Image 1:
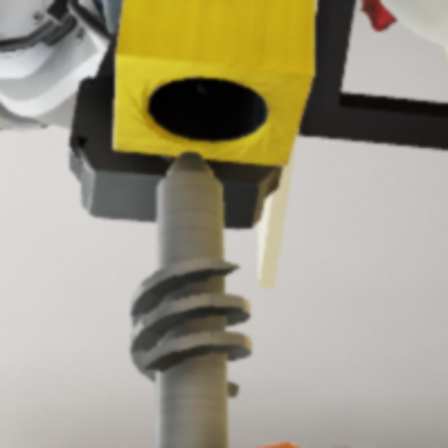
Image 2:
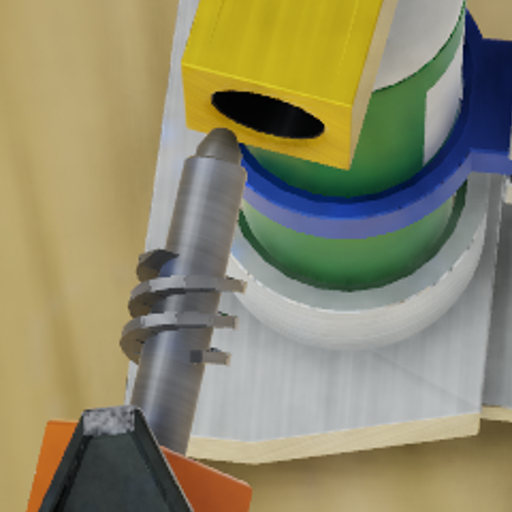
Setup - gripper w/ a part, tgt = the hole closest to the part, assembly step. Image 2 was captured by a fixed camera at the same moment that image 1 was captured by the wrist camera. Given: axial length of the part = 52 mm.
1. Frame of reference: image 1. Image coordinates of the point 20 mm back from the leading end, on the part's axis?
(190, 322)
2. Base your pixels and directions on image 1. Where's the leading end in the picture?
(189, 155)
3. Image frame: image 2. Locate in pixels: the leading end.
(224, 130)
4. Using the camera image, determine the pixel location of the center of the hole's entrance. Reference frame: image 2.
(266, 117)
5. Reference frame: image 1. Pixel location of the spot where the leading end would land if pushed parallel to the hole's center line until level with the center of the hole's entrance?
(191, 131)
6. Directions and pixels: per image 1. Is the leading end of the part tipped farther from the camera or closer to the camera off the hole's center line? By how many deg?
4° farther
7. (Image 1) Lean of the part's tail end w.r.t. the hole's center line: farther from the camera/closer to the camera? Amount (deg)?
4° closer
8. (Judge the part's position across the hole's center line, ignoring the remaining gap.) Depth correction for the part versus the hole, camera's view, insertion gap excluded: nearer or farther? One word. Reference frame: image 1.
nearer
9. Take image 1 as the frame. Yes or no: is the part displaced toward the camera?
No
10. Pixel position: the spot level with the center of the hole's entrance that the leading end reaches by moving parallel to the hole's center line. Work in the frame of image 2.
(232, 104)
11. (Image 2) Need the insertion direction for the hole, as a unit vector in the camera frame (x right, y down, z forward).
[0.27, -0.91, 0.30]
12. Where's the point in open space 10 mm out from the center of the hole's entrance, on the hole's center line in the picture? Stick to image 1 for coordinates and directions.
(201, 196)
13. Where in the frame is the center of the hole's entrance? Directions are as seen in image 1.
(206, 114)
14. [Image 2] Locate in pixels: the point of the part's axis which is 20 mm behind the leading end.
(185, 306)
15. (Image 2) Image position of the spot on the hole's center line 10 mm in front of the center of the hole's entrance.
(241, 201)
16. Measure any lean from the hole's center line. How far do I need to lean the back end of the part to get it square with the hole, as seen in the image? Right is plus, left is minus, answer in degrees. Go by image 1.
-4°
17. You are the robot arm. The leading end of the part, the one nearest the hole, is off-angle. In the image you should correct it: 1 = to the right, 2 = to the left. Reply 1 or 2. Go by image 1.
1
